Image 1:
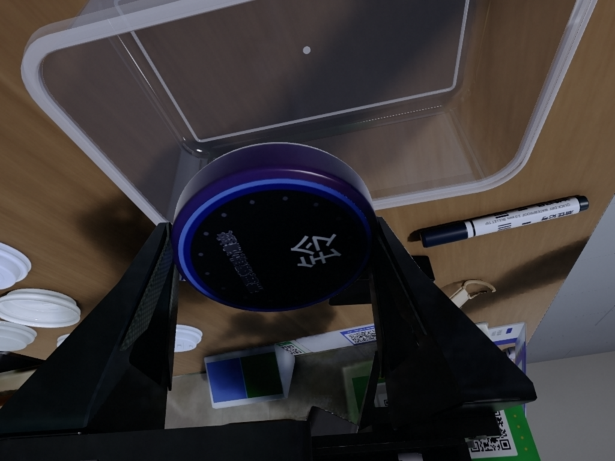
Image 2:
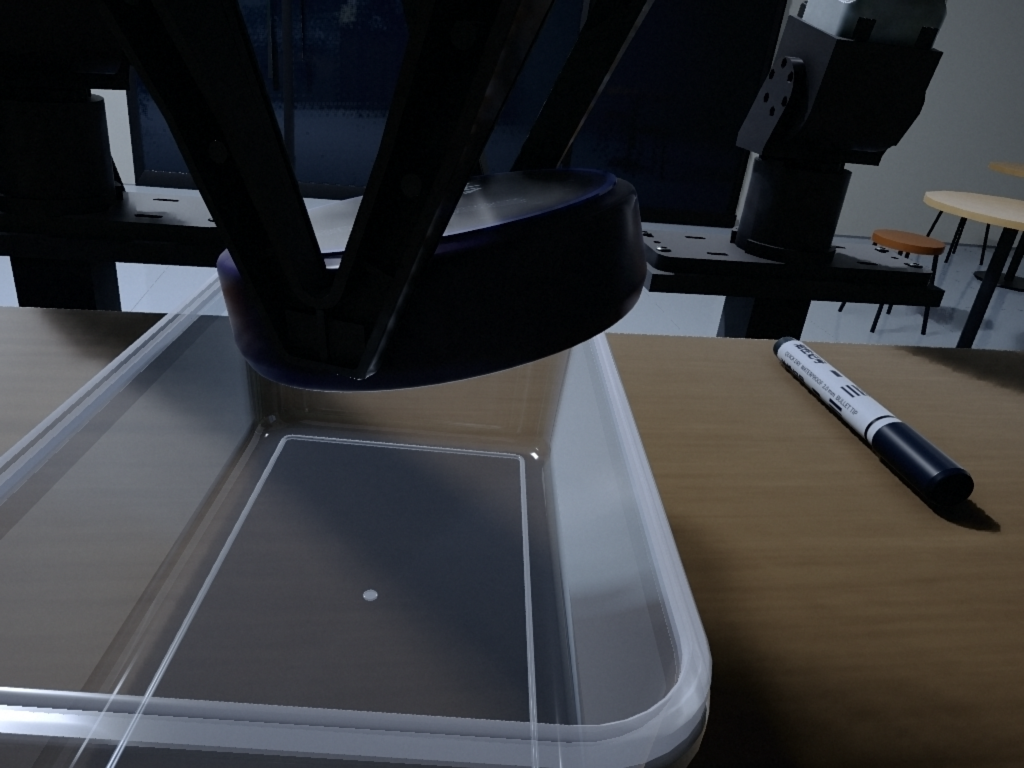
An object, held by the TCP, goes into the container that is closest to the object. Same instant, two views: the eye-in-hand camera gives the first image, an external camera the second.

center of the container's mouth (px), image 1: [318, 137]
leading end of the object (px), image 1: [275, 221]
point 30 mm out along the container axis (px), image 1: [324, 191]
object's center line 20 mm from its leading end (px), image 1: [277, 253]
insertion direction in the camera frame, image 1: [-0.07, -0.83, 0.55]
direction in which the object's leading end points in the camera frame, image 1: [-0.09, -0.66, 0.75]
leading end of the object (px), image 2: [447, 312]
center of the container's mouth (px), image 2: [377, 380]
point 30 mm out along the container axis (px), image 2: [381, 259]
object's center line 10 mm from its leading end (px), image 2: [437, 262]
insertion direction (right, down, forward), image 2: [-0.11, 0.90, 0.43]
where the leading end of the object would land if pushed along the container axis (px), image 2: [437, 435]
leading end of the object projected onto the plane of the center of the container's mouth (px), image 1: [274, 173]
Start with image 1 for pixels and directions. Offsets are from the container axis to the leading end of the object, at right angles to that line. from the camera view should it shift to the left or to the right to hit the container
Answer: to the right
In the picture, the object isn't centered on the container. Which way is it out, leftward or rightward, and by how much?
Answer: Leftward, 21.0 mm
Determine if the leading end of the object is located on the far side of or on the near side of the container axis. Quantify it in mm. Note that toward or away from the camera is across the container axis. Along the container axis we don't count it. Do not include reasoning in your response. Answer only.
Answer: far side, 20.3 mm
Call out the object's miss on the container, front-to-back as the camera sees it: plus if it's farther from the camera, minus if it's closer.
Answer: +20.3 mm
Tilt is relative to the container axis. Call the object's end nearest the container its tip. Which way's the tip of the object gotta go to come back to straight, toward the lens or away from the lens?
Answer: Toward
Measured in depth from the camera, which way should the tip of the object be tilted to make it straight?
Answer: Toward the camera
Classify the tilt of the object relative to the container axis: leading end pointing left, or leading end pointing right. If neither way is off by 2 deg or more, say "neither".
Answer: neither
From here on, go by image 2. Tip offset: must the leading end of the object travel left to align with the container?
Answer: yes
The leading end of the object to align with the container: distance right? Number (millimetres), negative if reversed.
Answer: -14.2
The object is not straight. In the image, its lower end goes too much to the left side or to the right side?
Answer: right
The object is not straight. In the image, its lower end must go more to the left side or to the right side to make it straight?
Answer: left
